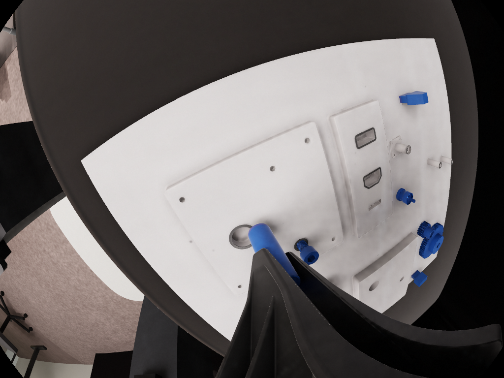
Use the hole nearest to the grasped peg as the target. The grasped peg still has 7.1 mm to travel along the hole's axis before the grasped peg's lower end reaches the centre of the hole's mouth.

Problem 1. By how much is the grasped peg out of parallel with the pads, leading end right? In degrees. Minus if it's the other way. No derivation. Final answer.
0

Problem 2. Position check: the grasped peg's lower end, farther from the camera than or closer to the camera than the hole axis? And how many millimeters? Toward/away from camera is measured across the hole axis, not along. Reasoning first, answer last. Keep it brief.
Leading end at (259, 232), hole at (243, 237)
Gap along the axis ≈ 7.1 mm
Pushed straight in, it lands at (256, 227)
Its miss has a component of 4.3 px closer to the camera
Scale that way ≈ 1.16 px/mm
Offset = 4.3 / 1.16 = 3.7 mm
Answer: 3.7 mm closer
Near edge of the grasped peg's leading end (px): (255, 223)
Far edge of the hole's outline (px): (247, 246)
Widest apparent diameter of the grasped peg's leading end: 23 px
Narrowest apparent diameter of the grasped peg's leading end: 18 px
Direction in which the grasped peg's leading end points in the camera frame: [-0.25, -0.39, 0.88]
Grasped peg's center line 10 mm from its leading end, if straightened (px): (262, 240)
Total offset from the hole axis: 11.9 mm
